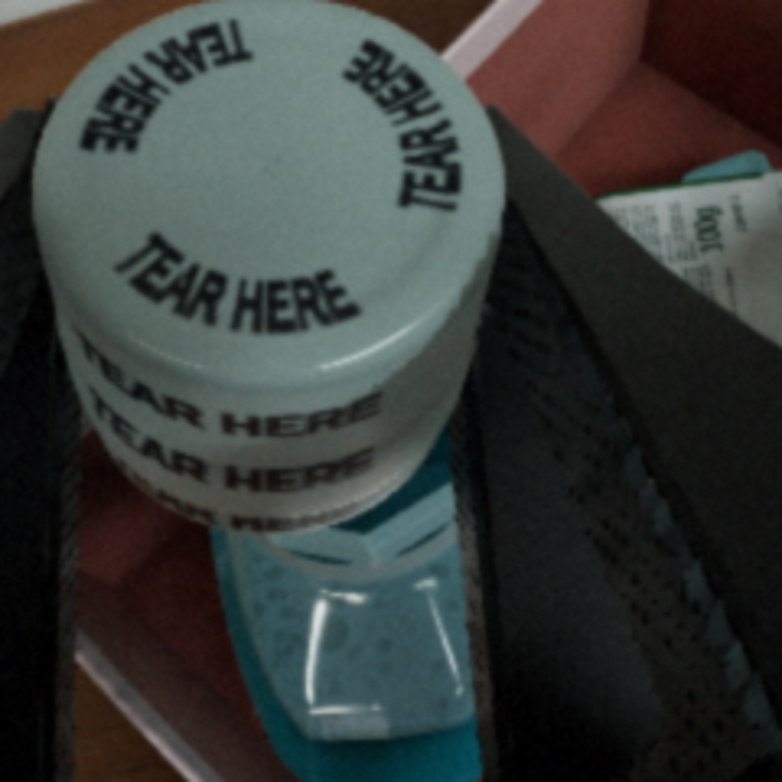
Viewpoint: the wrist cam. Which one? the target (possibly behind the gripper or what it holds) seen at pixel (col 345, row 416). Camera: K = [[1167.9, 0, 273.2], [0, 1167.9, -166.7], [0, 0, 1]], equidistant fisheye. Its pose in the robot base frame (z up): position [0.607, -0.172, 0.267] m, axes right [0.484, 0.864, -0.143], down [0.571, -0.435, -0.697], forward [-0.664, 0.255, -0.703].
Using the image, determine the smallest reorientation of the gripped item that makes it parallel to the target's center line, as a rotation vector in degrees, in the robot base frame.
[10, 1, 0]
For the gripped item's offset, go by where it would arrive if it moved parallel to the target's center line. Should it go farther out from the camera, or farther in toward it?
Farther in toward the camera, 3.7 mm.
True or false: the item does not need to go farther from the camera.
True
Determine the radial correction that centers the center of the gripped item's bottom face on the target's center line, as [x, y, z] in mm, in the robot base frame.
[4.4, 3.9, 0.0]
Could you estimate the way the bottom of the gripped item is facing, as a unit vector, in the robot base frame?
[0.01, -0.17, -0.99]
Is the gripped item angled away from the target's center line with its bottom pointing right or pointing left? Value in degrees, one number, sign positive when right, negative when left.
-10
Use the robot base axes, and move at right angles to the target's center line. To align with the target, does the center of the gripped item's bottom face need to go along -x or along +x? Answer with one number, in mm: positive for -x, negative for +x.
-4.4
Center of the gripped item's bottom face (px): [269, 366]
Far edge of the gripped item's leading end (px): [212, 222]
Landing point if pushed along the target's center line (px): [285, 400]
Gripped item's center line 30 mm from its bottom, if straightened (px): [201, 221]
